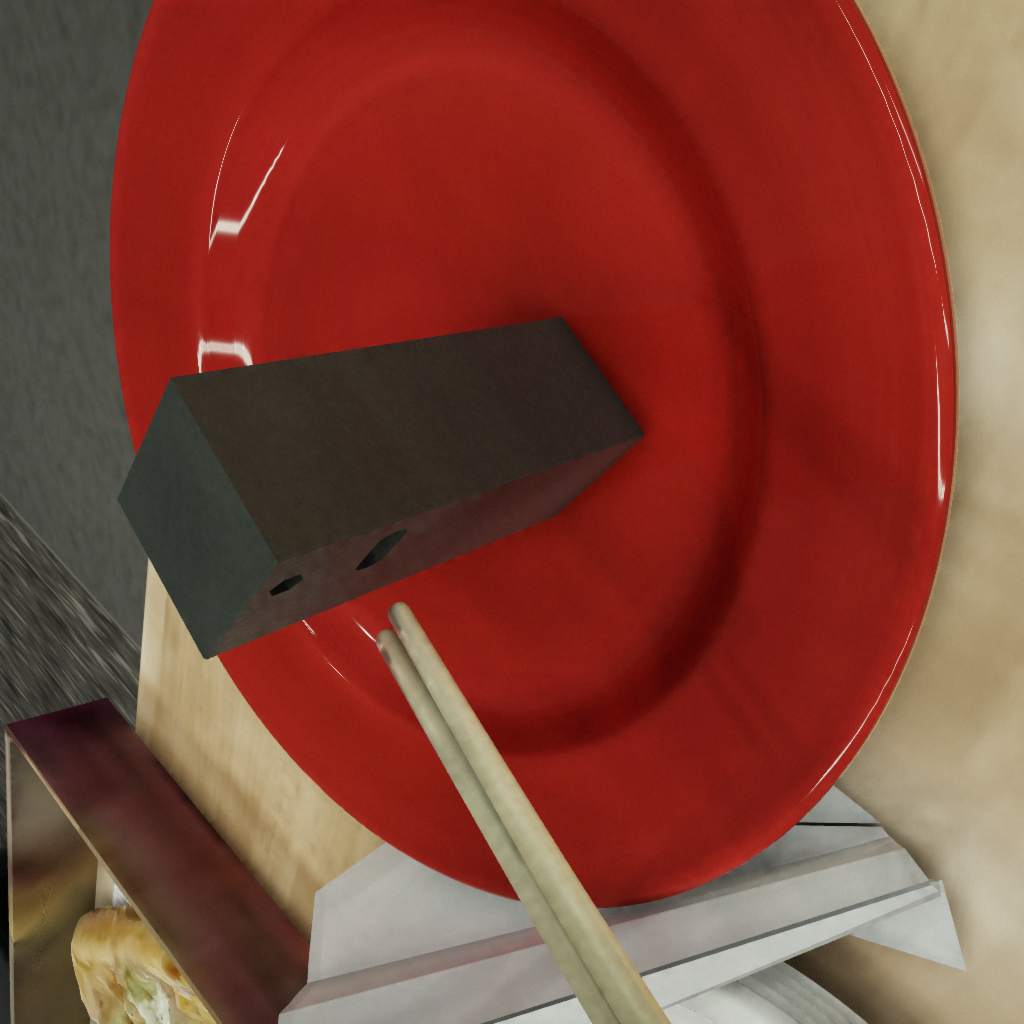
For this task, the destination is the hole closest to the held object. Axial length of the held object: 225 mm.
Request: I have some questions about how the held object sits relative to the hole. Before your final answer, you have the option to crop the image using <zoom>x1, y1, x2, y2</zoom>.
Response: <zoom>170, 430, 580, 840</zoom>
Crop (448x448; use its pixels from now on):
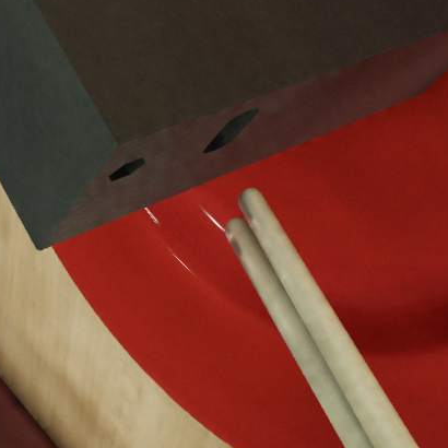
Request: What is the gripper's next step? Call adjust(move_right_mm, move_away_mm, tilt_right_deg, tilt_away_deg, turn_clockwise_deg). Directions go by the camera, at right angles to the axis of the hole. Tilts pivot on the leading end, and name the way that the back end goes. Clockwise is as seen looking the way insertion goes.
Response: adjust(5.0, 0.5, 0, 20, 0)
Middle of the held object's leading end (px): (239, 208)
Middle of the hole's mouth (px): (230, 131)
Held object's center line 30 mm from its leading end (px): (337, 372)
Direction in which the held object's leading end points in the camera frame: [-0.52, -0.68, 0.51]
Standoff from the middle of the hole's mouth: 11 mm
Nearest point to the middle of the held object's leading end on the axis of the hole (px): (267, 191)
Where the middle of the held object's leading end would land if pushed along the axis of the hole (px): (202, 147)
